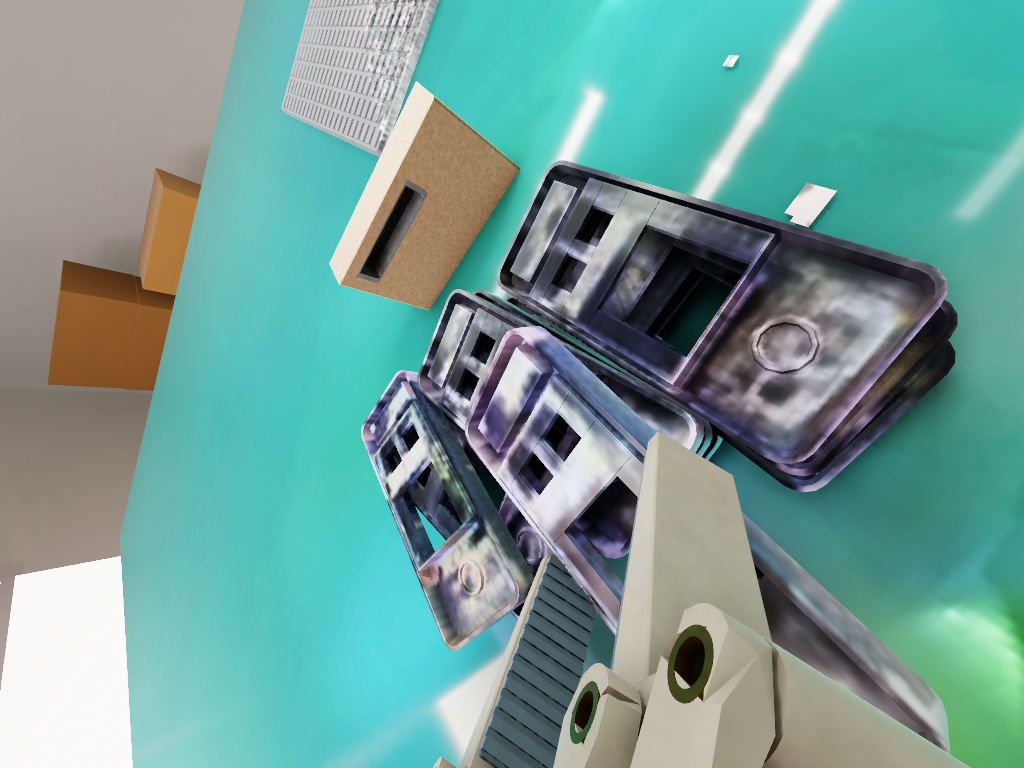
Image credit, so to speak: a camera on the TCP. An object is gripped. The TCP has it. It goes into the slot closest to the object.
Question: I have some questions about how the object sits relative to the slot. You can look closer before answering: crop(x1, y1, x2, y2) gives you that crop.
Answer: crop(170, 80, 790, 700)
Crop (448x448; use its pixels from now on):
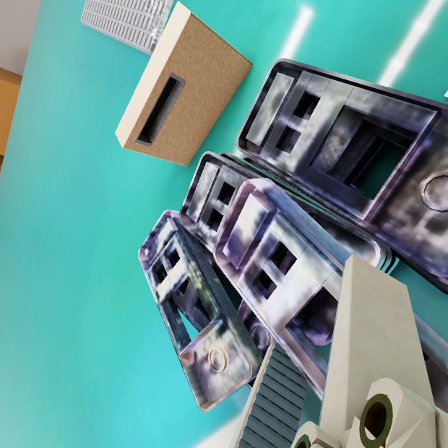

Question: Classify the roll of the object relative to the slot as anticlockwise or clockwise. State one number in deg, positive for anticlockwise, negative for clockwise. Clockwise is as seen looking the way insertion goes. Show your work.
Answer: Across its leading end, its midline runs from (219, 248) to (252, 177)
Matched to the slot, that would run from (210, 250) to (262, 177)
So it's rolled about 16° anticlockwise
Answer: 16

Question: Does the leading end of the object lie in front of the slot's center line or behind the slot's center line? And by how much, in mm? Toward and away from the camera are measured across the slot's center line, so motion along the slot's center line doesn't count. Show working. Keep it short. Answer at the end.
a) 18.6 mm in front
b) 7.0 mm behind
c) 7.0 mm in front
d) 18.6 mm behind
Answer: Leading end at (234, 216), slot at (160, 112)
Gap along the axis ≈ 130.6 mm
Pushed straight in, it lands at (149, 91)
Its miss has a component of 23.1 px toward the viewer
Scale that way ≈ 1.24 px/mm
Offset = 23.1 / 1.24 = 18.6 mm
Answer: a

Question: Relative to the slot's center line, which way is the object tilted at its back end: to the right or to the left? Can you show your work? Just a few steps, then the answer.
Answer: Leading end at (234, 216)
50 mm back along its center line: (302, 292)
If it were straight, that would be at (291, 299)
The difference has a component of 13.5 px to the right
At about 2.33 px/mm, that's 13.5 / 2.33 = 5.8 mm
Its back end leans asin(5.8 / 50) = 7° that way, so its leading end points to the left
Answer: right

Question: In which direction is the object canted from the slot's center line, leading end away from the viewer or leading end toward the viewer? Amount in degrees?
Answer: 3° toward

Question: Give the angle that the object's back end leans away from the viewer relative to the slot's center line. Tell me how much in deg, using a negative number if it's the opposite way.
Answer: 3
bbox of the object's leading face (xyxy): [211, 176, 261, 251]
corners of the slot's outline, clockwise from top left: (170, 76), (184, 84), (151, 144), (137, 139)
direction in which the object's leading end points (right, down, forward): [-0.61, -0.66, 0.44]
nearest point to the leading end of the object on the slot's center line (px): (240, 233)
